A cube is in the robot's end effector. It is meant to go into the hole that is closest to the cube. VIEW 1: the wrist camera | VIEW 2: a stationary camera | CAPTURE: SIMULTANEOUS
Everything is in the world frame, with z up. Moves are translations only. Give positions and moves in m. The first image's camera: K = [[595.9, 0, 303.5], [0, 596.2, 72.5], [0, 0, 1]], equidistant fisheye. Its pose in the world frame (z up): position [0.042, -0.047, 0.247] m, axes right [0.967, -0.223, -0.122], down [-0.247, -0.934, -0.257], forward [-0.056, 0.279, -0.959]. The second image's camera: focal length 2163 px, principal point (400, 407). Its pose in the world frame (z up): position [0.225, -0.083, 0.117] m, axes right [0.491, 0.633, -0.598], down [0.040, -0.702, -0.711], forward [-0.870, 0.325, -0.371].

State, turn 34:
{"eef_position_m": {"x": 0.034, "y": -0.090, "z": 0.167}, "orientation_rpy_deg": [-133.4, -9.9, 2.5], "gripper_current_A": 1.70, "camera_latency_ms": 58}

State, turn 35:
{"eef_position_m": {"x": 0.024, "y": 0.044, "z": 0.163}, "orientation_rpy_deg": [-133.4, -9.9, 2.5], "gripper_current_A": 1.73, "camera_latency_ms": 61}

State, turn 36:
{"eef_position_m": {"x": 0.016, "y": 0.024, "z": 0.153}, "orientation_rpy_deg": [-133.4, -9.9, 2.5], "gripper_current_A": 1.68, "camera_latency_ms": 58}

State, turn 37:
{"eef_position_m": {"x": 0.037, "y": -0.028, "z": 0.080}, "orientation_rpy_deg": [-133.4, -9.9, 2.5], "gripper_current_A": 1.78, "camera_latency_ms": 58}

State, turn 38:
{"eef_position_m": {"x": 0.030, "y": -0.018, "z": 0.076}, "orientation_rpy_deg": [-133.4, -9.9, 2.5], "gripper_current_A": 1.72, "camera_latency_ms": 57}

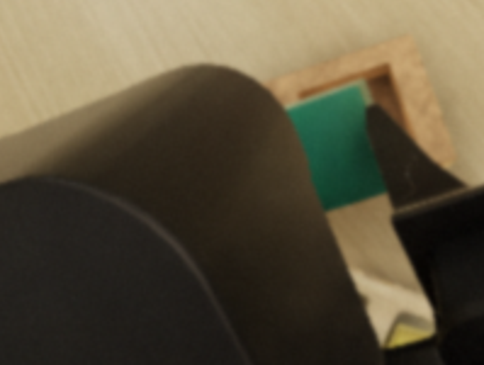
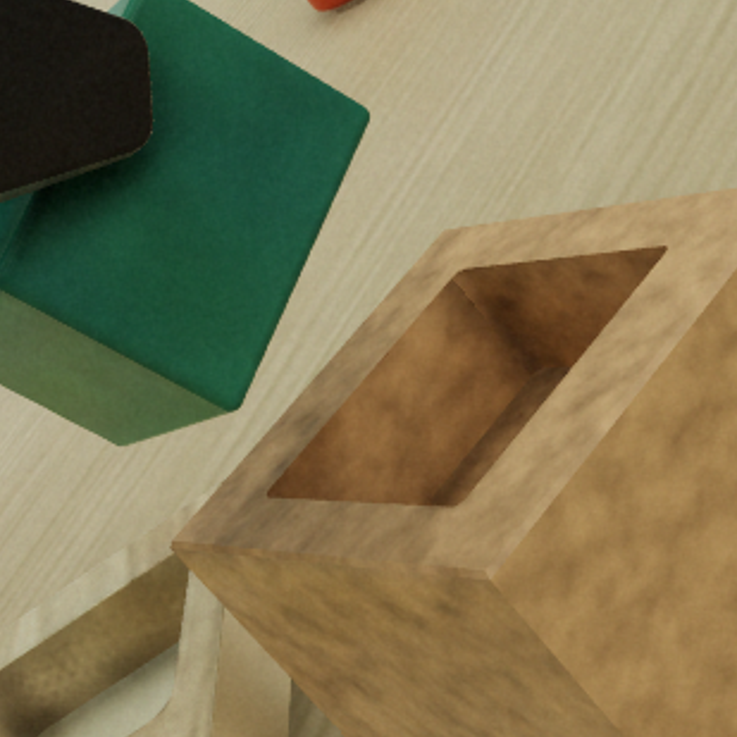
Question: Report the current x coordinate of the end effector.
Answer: 0.030 m
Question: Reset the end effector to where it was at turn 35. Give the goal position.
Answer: {"x": 0.024, "y": 0.044, "z": 0.163}
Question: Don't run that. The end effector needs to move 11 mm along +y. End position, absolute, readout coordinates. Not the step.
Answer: {"x": 0.030, "y": -0.007, "z": 0.076}
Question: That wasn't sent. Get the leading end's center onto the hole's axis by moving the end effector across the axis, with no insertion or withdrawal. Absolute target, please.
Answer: {"x": 0.039, "y": -0.010, "z": 0.076}
